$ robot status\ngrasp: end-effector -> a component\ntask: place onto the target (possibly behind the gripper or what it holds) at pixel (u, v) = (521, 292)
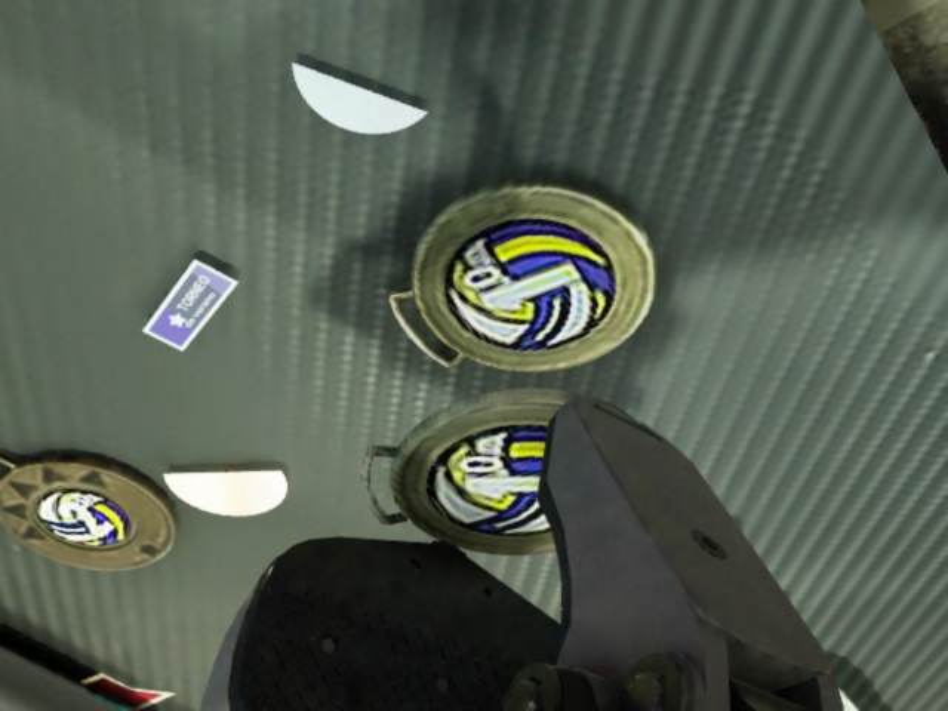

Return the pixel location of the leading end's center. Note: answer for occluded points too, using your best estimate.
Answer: (509, 474)

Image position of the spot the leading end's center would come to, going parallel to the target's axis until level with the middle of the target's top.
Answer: (510, 337)

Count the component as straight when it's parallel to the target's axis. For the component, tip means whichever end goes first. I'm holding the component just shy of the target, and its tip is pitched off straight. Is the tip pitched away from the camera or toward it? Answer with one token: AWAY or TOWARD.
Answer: TOWARD

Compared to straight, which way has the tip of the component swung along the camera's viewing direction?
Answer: Toward the camera

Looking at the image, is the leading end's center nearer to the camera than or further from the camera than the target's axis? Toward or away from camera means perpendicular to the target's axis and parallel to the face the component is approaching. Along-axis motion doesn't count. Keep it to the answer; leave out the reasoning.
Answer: Further

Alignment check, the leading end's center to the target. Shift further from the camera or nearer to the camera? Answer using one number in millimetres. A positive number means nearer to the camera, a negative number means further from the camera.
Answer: 10

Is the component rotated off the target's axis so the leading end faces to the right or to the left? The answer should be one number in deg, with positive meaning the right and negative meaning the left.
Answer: -3

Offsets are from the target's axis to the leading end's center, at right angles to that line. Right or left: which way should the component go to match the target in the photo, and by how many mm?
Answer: Right, 2 mm
